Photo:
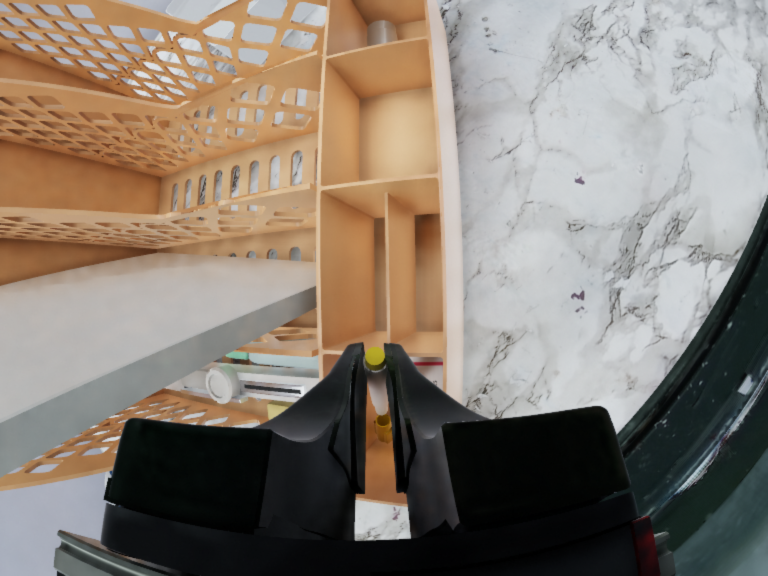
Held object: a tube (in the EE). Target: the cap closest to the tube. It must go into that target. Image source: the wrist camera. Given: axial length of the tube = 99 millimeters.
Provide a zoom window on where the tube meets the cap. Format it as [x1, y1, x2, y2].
[330, 360, 430, 460]
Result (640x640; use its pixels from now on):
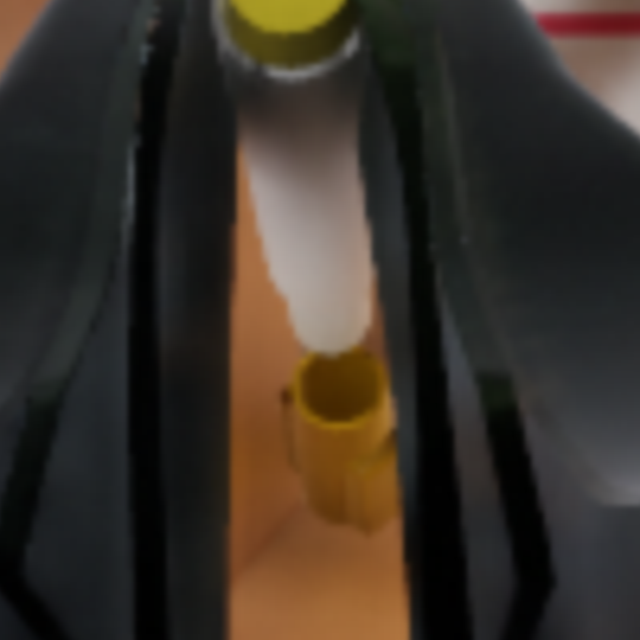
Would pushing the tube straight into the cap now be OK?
No. Swing the tube's rear end 14 degrees farther from the camera, pivoting on its leading end. Move the tube 3.0 mm closer to the camera. Then slide it straight in.
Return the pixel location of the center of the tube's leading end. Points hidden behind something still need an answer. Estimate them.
(330, 317)
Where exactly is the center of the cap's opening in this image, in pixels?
(339, 385)
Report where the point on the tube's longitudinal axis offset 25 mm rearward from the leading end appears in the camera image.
(323, 261)
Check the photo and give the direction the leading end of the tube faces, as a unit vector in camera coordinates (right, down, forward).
[0.02, 0.51, 0.86]
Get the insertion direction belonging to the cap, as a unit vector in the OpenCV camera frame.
[0.03, 0.70, 0.71]
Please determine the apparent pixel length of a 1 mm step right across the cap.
10.0
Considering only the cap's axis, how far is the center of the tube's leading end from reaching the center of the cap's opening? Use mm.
10.3 mm
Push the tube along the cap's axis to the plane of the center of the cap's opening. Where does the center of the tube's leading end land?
(334, 359)
